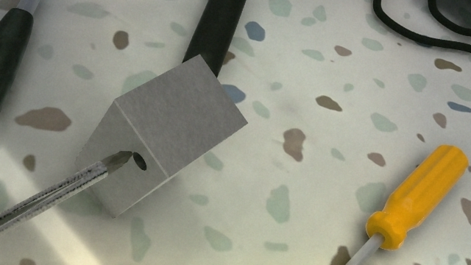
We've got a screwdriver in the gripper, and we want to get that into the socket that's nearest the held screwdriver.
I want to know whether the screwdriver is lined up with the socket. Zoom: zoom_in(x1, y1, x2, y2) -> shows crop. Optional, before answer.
zoom_in(60, 90, 190, 220)
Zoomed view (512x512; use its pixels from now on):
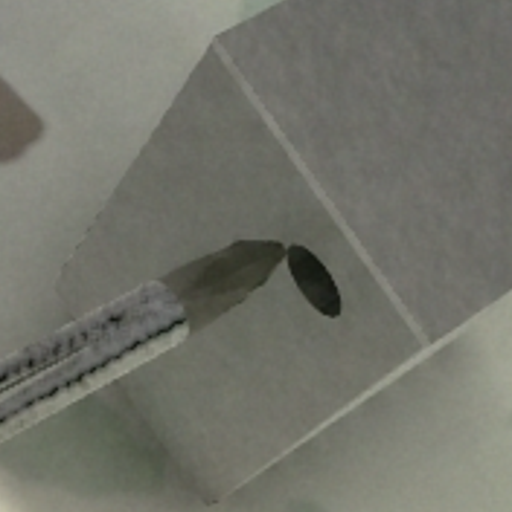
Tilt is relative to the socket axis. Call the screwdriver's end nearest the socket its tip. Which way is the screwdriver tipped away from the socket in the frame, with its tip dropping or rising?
dropping
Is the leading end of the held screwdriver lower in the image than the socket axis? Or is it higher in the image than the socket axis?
higher
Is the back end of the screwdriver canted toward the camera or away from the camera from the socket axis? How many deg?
toward, 8°
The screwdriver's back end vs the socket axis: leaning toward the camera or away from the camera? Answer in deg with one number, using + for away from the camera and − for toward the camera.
-8
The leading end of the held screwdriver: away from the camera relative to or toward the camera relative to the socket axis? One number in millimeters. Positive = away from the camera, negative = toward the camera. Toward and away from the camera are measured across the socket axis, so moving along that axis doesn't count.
-6.1
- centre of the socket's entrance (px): [313, 281]
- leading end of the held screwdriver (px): [281, 248]
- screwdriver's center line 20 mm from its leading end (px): [48, 374]
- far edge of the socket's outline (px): [299, 289]
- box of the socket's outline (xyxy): [286, 244, 341, 317]
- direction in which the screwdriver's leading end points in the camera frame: [0.62, -0.39, 0.68]
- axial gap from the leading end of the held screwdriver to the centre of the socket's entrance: 3.3 mm
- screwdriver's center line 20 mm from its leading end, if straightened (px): [43, 395]
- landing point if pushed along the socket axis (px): [318, 226]
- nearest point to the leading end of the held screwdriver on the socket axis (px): [278, 303]
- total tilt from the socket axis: 9°
